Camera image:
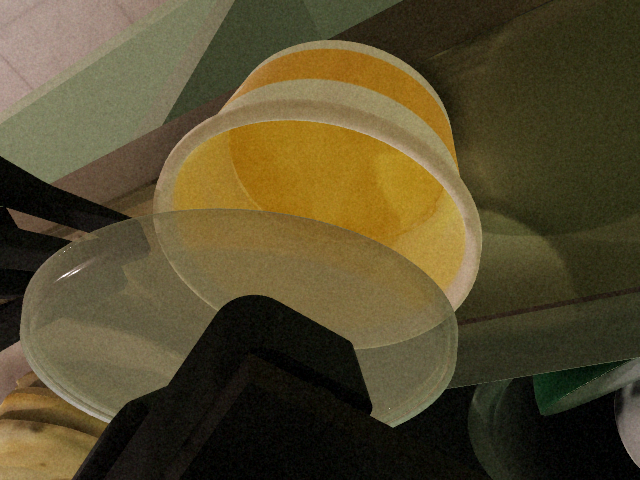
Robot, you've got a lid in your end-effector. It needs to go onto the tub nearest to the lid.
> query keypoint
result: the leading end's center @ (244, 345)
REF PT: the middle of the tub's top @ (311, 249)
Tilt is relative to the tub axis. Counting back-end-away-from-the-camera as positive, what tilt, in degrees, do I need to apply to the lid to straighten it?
-4.0 degrees
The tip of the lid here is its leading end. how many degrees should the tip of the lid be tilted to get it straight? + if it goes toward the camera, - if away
-4.0°
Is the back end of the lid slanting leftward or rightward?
It slants rightward.
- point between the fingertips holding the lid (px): (243, 368)
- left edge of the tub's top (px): (151, 204)
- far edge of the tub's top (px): (282, 341)
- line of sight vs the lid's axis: 60.4°
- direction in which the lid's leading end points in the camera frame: [0.01, -0.78, 0.63]
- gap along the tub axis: 41 mm
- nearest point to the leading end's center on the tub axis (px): (284, 354)
